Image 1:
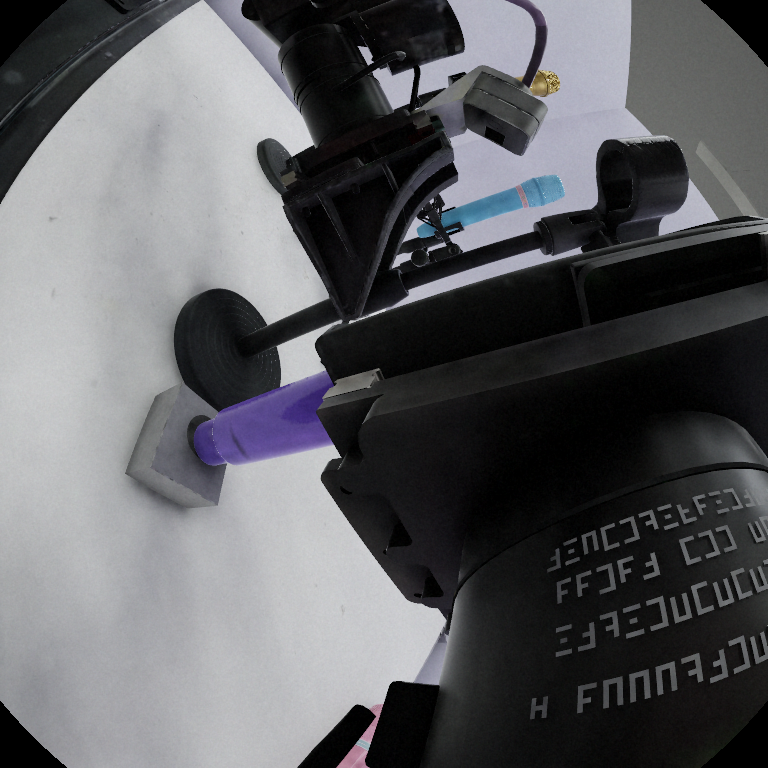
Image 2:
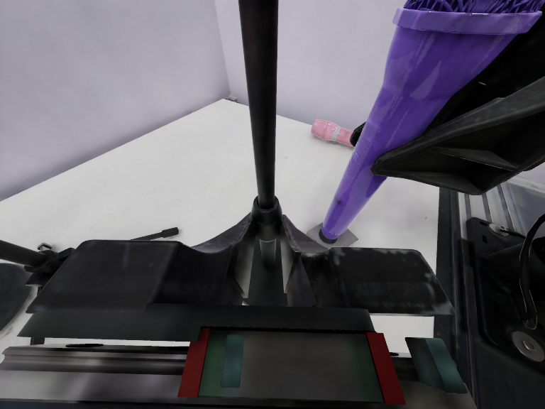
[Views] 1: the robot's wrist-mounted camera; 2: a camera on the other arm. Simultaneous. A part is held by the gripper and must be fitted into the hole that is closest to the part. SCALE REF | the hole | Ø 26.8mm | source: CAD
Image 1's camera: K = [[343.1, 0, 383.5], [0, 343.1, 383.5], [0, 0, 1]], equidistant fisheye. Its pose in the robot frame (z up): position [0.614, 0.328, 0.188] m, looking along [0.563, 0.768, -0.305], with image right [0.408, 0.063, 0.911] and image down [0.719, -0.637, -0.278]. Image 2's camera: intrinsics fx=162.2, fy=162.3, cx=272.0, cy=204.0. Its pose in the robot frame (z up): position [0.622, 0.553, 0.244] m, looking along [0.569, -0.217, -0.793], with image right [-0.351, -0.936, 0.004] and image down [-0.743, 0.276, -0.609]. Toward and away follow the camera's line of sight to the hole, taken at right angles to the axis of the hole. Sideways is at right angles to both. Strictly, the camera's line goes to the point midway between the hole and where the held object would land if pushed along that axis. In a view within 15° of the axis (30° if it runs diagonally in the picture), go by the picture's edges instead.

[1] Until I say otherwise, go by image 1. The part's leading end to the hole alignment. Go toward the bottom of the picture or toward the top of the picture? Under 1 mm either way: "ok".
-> Up
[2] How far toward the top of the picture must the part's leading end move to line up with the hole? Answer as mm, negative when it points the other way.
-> 4.2
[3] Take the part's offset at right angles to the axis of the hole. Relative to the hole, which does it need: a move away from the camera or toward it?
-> away
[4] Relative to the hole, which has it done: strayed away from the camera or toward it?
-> toward
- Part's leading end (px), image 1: (209, 443)
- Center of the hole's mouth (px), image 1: (204, 437)
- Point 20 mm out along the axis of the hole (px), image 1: (227, 430)
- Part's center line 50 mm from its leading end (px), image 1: (274, 424)
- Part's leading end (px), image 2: (330, 231)
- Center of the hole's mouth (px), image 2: (328, 235)
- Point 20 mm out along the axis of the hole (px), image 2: (332, 228)
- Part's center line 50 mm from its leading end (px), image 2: (341, 211)
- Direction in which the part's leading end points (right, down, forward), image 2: [0.00, 0.61, 0.80]
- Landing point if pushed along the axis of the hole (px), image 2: (329, 233)
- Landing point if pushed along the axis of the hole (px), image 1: (205, 445)
